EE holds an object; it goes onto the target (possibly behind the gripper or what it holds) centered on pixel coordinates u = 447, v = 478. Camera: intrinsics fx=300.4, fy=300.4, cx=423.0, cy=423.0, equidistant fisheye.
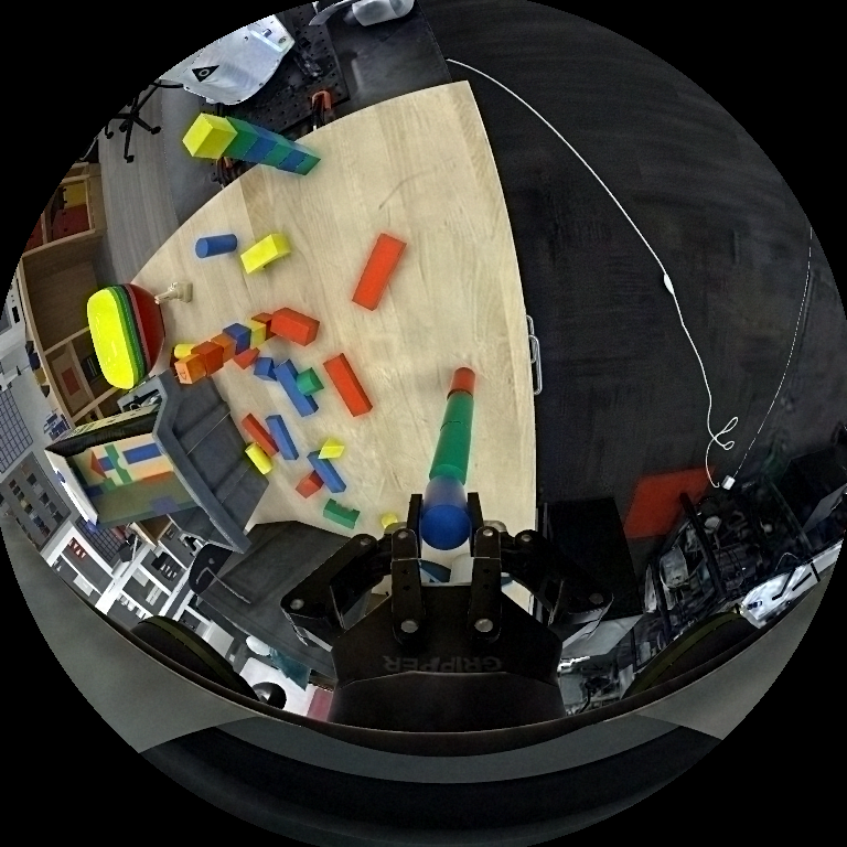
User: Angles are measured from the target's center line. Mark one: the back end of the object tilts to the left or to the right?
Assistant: right
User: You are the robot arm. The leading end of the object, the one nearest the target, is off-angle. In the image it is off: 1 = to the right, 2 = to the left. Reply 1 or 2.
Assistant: 2
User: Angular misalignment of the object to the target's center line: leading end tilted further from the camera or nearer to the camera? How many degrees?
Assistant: 28° further
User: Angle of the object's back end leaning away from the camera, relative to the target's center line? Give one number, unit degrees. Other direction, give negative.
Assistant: -28
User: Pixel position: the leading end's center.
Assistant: [444, 493]
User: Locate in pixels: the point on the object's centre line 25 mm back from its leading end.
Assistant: [445, 505]
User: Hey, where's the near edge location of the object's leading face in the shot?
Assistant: [447, 474]
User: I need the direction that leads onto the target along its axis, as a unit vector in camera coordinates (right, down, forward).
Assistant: [0.20, -0.54, 0.82]
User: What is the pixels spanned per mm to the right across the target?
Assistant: 1.3
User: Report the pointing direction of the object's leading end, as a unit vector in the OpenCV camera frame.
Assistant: [0.06, -0.11, 0.99]
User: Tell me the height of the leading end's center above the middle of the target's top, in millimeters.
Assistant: 15.3
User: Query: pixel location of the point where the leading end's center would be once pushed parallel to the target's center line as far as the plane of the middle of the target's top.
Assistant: [447, 479]
